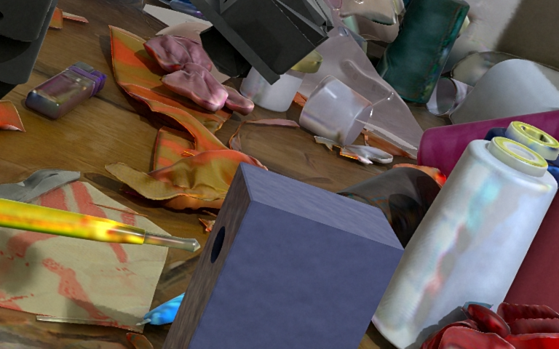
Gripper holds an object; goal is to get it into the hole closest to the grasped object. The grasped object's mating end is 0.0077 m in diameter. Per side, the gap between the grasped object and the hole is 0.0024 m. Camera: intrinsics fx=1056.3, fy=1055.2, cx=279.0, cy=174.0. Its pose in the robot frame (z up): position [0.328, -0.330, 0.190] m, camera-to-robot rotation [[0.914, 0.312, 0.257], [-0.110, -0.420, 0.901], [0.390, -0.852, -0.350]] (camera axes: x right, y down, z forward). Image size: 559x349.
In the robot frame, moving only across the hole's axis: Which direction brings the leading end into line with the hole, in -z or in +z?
+z
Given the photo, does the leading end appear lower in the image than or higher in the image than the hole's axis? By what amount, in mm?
lower, 2.3 mm
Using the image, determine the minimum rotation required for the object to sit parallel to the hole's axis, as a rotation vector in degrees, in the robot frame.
[0, 9, 1]
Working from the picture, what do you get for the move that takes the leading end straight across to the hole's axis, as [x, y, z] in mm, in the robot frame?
[0.0, -0.5, 2.8]
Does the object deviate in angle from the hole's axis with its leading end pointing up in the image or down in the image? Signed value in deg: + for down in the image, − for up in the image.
-8
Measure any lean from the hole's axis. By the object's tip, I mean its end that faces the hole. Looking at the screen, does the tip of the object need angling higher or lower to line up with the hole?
Lower
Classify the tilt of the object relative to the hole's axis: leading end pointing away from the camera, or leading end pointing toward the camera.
toward
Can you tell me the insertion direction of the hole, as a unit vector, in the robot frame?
[1.00, 0.00, 0.00]
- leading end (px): [201, 247]
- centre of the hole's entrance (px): [217, 244]
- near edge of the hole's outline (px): [222, 246]
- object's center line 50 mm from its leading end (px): [42, 219]
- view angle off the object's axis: 83°
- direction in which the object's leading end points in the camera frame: [0.97, 0.18, 0.18]
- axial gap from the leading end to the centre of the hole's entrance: 4.6 mm
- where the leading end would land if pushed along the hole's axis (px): [214, 251]
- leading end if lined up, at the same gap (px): [204, 240]
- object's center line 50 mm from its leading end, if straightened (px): [48, 198]
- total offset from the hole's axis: 2.8 mm
